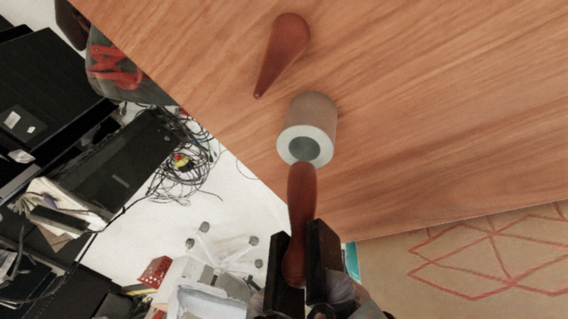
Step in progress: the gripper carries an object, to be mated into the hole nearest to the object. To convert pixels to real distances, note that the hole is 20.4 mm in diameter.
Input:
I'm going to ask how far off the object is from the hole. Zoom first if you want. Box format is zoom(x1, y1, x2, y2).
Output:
zoom(200, 110, 380, 290)
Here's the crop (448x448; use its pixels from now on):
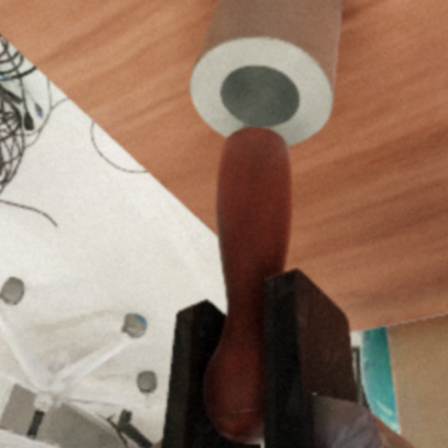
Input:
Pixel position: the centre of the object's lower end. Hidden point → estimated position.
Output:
(255, 151)
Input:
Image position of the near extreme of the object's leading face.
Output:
(260, 125)
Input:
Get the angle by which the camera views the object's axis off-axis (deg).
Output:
43 degrees
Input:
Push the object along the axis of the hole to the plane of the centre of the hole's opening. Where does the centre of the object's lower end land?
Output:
(259, 130)
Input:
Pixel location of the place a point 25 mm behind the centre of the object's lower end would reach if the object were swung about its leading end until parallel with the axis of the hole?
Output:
(239, 227)
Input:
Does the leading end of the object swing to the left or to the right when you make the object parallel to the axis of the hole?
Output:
Right
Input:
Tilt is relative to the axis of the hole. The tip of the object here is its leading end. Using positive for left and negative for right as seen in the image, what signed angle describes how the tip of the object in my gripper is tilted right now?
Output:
8°
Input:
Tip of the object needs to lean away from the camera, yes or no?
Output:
No
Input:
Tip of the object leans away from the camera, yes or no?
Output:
Yes
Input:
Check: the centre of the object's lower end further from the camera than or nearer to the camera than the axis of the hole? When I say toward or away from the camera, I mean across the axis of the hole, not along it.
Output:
Further
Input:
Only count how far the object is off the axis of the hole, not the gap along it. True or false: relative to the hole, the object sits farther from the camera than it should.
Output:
True
